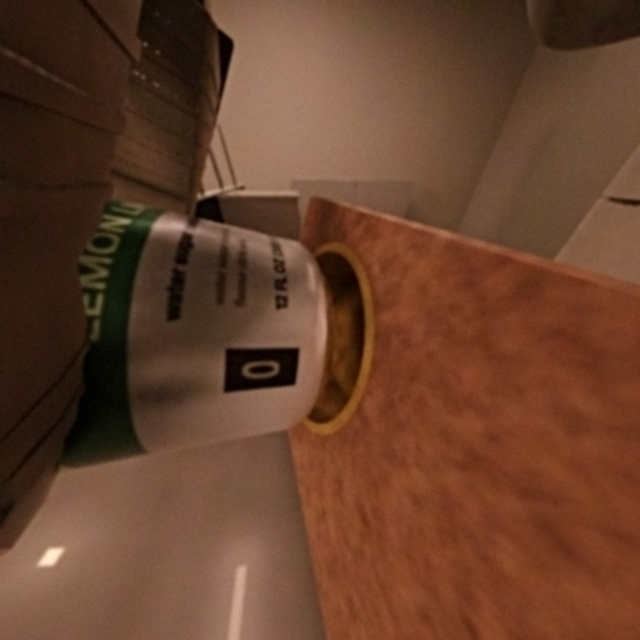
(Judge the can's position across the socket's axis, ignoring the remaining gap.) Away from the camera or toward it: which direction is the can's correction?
Away from the camera.

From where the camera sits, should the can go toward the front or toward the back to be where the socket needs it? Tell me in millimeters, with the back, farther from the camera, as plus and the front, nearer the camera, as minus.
+3.5 mm

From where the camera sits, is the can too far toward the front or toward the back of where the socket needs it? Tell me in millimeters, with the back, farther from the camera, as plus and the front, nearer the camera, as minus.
-3.5 mm
